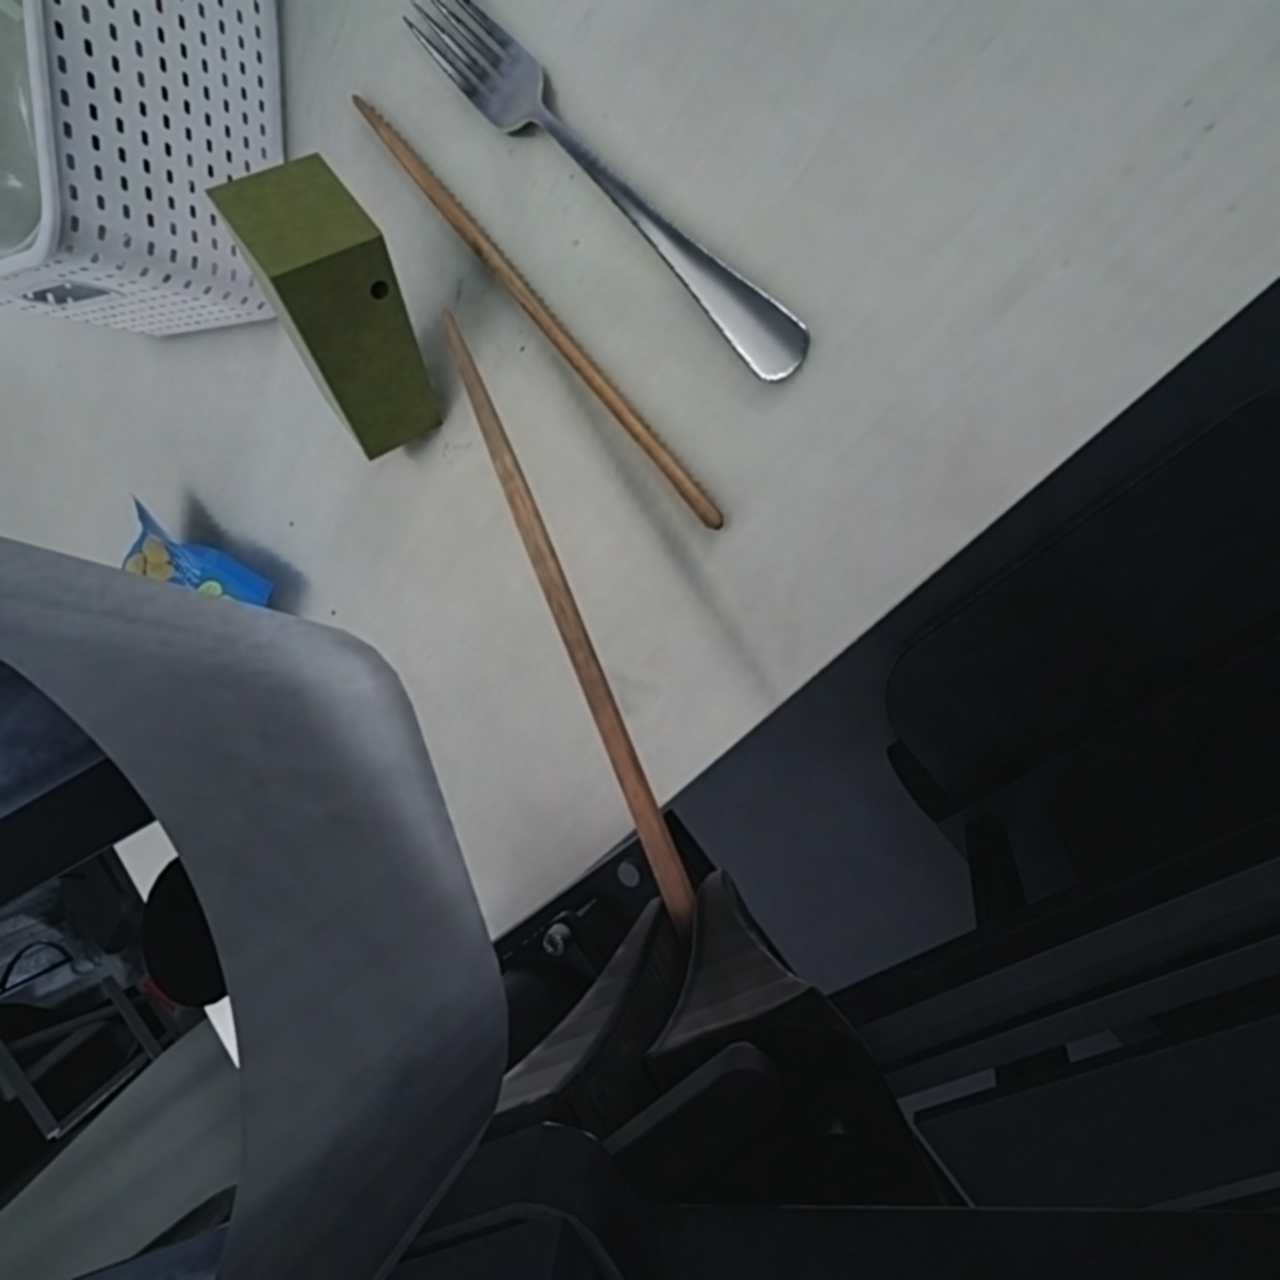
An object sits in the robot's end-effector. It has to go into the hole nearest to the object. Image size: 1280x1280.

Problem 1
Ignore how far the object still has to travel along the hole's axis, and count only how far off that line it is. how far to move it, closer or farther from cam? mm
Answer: closer, 3.4 mm
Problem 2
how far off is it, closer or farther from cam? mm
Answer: farther, 3.4 mm
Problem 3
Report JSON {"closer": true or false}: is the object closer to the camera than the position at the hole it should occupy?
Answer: {"closer": false}
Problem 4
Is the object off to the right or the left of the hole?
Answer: It's off to the right.
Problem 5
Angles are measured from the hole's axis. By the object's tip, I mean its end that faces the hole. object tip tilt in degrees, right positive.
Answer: 13
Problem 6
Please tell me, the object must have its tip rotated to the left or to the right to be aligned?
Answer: To the left.
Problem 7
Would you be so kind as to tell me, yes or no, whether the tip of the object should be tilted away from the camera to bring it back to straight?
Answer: No
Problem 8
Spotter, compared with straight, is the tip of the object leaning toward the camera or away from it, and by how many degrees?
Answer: Away from the camera, 9°
